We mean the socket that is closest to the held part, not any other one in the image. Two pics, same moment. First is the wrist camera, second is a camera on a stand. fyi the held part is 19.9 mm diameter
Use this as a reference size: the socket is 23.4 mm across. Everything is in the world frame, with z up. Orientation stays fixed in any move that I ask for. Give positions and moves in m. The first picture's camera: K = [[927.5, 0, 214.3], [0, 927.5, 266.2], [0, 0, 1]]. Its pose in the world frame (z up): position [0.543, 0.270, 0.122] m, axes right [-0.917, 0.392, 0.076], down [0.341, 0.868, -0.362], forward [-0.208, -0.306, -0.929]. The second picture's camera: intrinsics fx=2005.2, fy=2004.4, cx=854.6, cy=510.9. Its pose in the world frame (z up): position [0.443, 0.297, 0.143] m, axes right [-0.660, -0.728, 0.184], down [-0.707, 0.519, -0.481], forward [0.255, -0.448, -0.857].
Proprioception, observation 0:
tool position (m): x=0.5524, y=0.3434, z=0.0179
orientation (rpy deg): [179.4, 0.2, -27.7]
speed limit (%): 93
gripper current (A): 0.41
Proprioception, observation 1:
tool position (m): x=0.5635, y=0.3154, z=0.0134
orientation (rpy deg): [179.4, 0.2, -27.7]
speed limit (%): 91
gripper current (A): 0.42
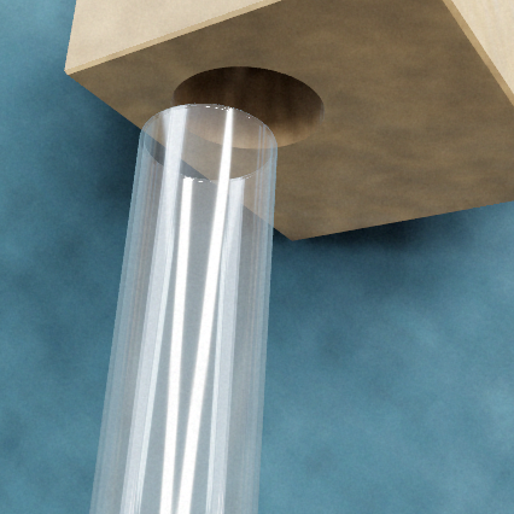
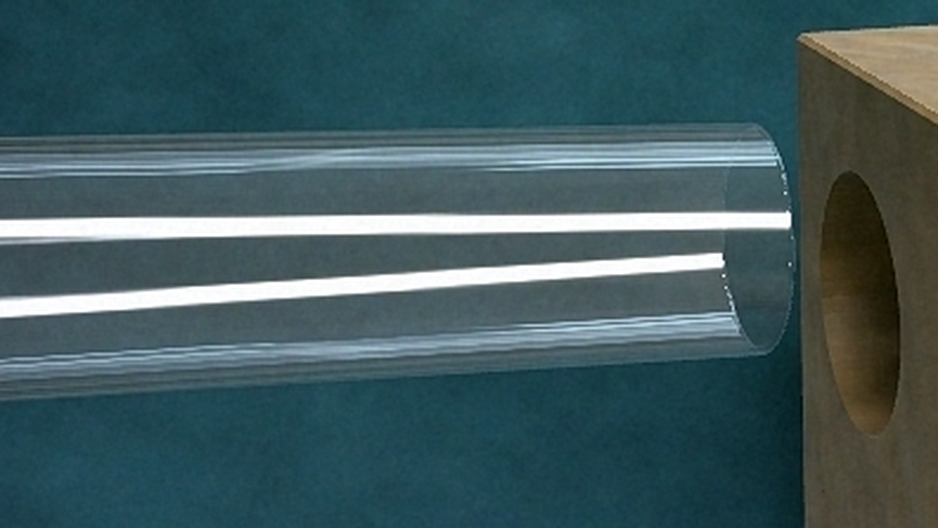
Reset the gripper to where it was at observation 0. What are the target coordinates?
x=0.5524, y=0.3434, z=0.0179
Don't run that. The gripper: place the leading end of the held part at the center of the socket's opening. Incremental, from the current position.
x=-0.0088, y=-0.0049, z=-0.0035
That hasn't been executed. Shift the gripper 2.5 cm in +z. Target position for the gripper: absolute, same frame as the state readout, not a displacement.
x=0.5635, y=0.3154, z=0.0384
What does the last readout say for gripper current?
0.42 A
